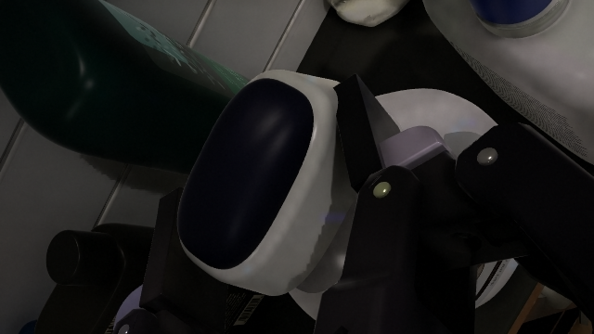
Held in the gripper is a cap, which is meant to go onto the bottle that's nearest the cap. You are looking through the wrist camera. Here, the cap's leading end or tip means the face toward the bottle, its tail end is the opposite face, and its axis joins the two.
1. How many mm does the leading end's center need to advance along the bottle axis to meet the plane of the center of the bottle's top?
26.4 mm
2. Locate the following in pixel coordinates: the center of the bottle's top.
[333, 197]
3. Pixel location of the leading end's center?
[296, 186]
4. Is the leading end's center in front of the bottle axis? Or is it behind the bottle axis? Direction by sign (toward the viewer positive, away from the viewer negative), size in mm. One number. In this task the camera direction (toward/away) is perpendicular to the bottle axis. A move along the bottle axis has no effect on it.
2.0
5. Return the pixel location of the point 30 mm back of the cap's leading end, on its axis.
[235, 171]
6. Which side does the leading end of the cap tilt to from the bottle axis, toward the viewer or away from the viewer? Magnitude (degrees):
Away, 2.4°
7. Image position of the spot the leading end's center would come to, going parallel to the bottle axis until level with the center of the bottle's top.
[339, 198]
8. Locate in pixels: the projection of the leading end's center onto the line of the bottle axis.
[290, 185]
